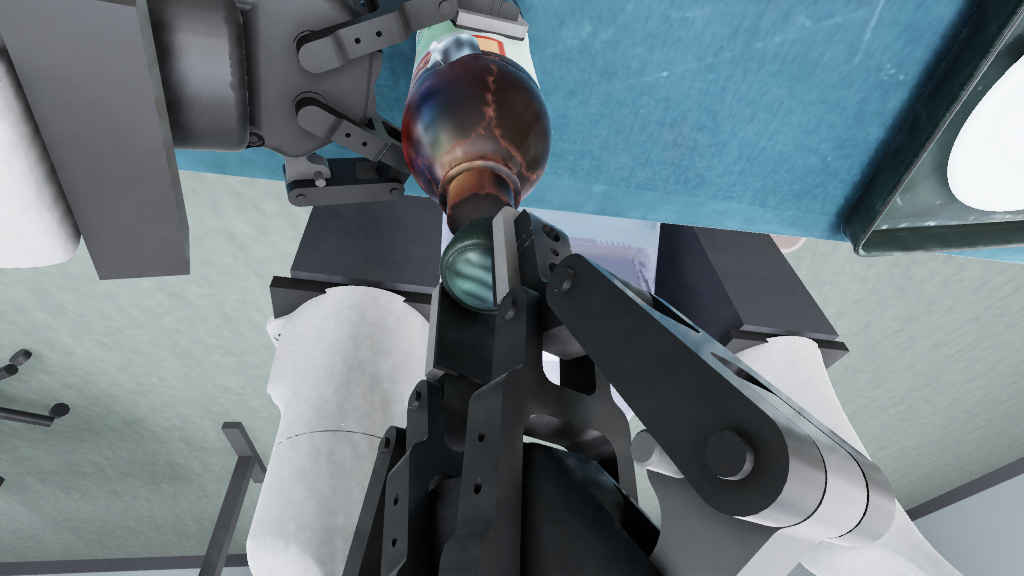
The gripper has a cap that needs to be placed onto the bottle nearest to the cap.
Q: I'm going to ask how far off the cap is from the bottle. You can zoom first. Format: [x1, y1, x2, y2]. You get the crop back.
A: [390, 160, 550, 320]
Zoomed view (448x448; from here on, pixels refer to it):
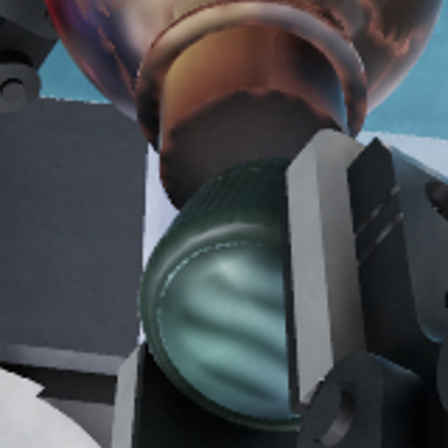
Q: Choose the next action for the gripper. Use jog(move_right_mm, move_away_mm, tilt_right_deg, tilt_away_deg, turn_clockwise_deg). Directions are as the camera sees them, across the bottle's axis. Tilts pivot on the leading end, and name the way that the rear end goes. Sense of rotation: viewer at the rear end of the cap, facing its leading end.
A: jog(-3.9, 0.4, 16, 13, 0)
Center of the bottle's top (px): (255, 168)
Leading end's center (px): (291, 264)
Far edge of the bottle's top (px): (260, 241)
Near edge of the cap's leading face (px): (294, 156)
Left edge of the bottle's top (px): (158, 173)
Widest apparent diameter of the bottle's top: 194 px
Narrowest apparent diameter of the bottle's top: 152 px
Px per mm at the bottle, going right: 7.7
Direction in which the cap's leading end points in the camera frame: [0.21, -0.55, 0.81]
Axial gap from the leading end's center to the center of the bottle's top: 19.1 mm
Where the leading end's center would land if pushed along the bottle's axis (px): (285, 164)
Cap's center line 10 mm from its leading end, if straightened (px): (295, 322)
